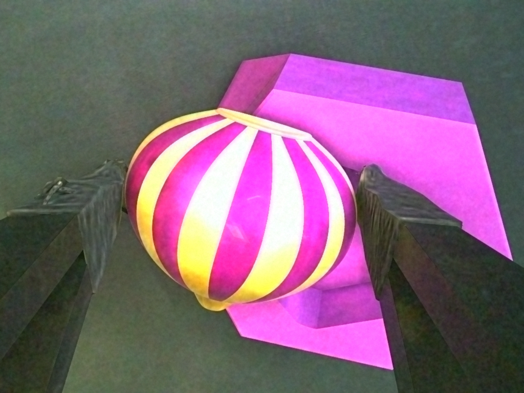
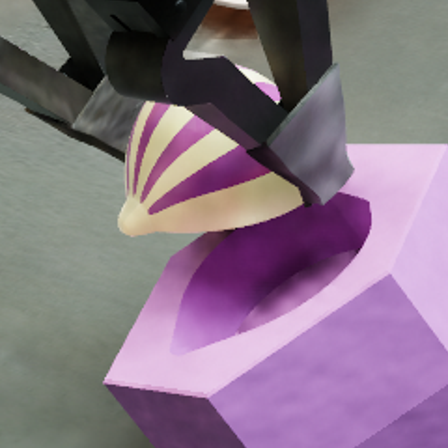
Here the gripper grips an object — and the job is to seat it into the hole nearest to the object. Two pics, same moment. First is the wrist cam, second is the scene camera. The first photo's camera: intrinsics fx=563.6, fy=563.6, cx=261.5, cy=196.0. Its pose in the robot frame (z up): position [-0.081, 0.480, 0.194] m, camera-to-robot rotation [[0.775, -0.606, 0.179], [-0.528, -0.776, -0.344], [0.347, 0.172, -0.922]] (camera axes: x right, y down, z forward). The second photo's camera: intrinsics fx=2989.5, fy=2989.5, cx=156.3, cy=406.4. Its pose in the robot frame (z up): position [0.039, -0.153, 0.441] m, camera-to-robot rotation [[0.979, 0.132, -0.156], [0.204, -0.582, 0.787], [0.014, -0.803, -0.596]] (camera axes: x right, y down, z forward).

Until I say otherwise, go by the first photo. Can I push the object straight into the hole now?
No. Tilt the object's tail end 9.4° to the left and 17.0° further from the camera, pivoting on its leading end. Move the object 27.8 mm to the right and 12.3 mm further from the camera. Then push it straight in.
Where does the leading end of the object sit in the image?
[241, 203]
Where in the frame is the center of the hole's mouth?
[340, 248]
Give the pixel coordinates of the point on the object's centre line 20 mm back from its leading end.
[240, 229]
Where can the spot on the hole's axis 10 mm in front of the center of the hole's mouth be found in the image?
[337, 270]
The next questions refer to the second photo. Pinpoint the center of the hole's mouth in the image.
[271, 263]
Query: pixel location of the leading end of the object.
[229, 189]
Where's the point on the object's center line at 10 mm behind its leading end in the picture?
[217, 151]
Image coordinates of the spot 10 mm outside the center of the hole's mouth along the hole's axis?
[247, 230]
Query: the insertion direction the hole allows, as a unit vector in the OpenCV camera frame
[0.58, 0.72, 0.38]
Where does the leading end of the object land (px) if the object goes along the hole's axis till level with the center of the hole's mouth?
[251, 219]
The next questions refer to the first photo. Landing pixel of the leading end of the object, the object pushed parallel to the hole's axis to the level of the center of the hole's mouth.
[248, 185]
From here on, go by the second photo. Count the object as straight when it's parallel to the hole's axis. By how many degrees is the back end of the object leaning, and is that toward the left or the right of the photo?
19.1°, toward the right.
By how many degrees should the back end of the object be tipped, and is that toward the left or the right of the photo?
19.1°, toward the left.
